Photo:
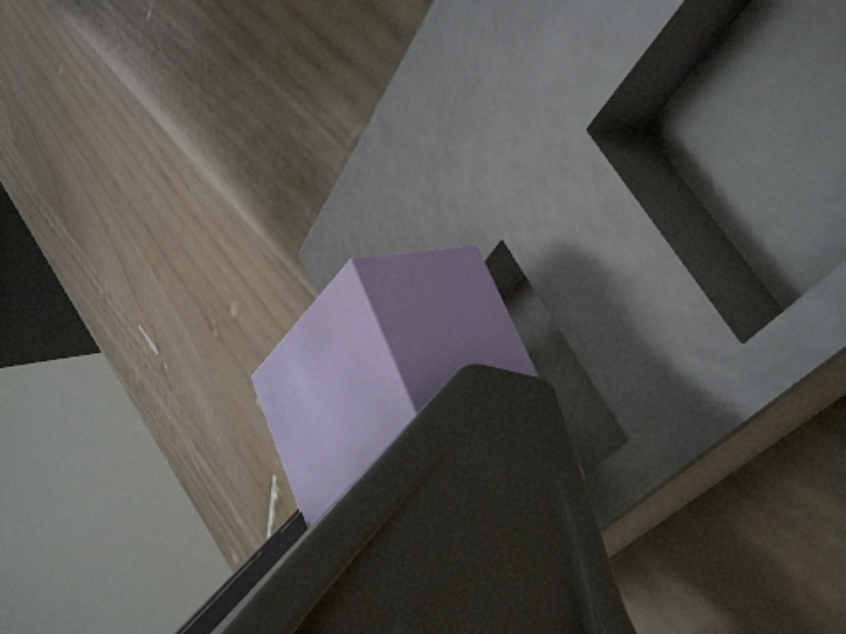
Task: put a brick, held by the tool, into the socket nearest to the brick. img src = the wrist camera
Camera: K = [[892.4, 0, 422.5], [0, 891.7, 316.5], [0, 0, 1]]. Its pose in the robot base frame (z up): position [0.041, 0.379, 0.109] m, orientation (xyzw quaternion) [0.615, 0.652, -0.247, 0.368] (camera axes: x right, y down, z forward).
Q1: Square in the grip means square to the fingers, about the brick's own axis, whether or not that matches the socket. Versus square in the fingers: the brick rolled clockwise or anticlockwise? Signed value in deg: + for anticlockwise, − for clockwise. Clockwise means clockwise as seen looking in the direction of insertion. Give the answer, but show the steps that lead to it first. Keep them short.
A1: Across its leading end, its midline runs from (415, 304) to (509, 520)
Square in the fingers, that would run from (414, 305) to (510, 519)
So it's rolled about 1° clockwise
=> -1
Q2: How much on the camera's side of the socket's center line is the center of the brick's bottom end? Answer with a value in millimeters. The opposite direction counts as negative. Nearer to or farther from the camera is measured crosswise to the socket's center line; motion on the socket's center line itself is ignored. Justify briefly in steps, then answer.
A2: Leading end at (460, 407), socket at (500, 398)
Gap along the axis ≈ 10.2 mm
Pushed straight in, it lands at (515, 393)
Its miss has a component of 16.4 px nearer to the camera
Scale that way ≈ 4.74 px/mm
Offset = 16.4 / 4.74 = 3.5 mm
=> 3.5
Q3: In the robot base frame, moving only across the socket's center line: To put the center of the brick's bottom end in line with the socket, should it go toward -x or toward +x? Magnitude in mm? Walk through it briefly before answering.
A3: Move toward the bottom of the picture ≈ 0.2 mm, along [0.94, 0.35, 0.00]
Move further from the camera ≈ 3.5 mm, along [0.35, -0.94, 0.00]
x: 0.2 × 0.94 + 3.5 × 0.35 = 1.4 mm
=> 1.4 mm +x
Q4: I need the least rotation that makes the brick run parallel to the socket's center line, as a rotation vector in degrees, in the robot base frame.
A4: [0, 0, 0]
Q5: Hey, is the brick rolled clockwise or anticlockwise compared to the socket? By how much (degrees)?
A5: 8° clockwise
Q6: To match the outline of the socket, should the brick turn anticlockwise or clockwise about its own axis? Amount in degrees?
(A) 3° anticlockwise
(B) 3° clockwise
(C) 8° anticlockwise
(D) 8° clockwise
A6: C
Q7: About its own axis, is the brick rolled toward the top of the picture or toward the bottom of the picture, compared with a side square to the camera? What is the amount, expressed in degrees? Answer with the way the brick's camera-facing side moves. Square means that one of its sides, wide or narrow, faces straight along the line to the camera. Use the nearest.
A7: 15° up
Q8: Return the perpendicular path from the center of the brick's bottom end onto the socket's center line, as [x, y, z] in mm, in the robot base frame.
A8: [1.4, -3.2, 0.0]
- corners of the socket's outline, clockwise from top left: (502, 238), (628, 439), (498, 548), (402, 368)
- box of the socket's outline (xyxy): [402, 238, 628, 548]
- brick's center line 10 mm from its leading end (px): (400, 423)
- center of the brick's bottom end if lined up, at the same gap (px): (445, 412)
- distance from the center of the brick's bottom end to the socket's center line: 3.5 mm
